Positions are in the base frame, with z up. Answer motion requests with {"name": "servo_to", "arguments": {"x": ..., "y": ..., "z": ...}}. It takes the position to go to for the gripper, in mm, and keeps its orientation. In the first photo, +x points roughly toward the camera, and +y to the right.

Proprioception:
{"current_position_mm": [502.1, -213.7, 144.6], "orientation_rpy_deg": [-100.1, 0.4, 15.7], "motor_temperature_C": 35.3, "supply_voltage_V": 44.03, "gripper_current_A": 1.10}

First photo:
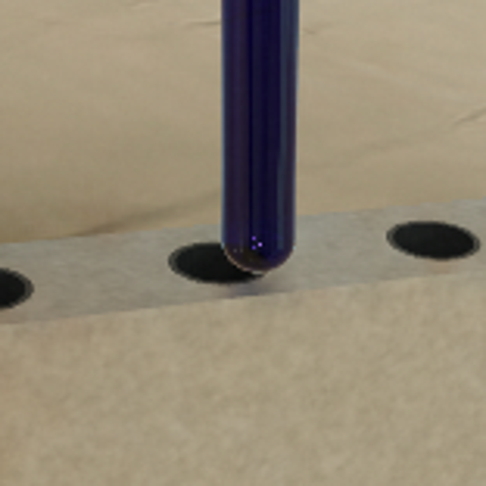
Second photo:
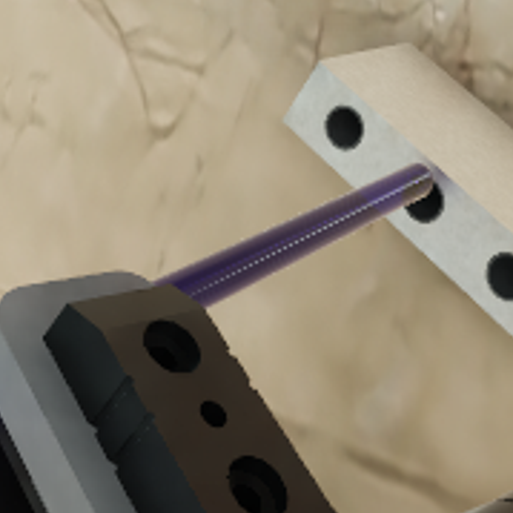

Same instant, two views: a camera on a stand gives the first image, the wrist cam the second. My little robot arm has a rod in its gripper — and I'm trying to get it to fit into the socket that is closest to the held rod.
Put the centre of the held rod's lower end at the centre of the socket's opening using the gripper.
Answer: {"name": "servo_to", "arguments": {"x": 499.3, "y": -217.1, "z": 143.7}}

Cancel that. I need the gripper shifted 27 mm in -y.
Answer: {"name": "servo_to", "arguments": {"x": 502.1, "y": -240.7, "z": 144.6}}
